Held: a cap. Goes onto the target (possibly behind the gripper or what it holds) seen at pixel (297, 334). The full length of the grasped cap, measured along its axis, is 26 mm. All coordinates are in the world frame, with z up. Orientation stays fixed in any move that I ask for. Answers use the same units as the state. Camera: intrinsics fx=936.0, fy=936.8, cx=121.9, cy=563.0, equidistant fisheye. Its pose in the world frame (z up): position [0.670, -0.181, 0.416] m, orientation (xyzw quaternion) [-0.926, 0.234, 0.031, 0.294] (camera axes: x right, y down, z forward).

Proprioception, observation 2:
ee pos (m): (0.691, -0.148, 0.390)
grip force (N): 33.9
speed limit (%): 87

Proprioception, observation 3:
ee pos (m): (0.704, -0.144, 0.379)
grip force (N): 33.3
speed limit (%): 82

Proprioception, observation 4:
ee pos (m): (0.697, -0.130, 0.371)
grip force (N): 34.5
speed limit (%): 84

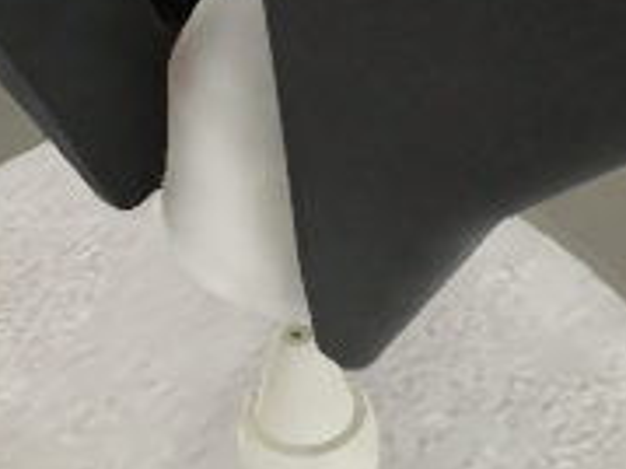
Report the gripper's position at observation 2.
(0.691, -0.148, 0.390)
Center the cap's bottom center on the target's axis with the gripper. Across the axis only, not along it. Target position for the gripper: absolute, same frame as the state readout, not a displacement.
(0.697, -0.130, 0.371)
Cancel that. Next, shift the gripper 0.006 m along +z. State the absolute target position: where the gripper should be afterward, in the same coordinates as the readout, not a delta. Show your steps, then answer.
Now at (0.697, -0.130, 0.371)
Move by (0.000, 0.000, 0.006)
x: 0.697 + 0.000 = 0.697
y: -0.130 + 0.000 = -0.130
z: 0.371 + 0.006 = 0.377
Answer: (0.697, -0.130, 0.377)
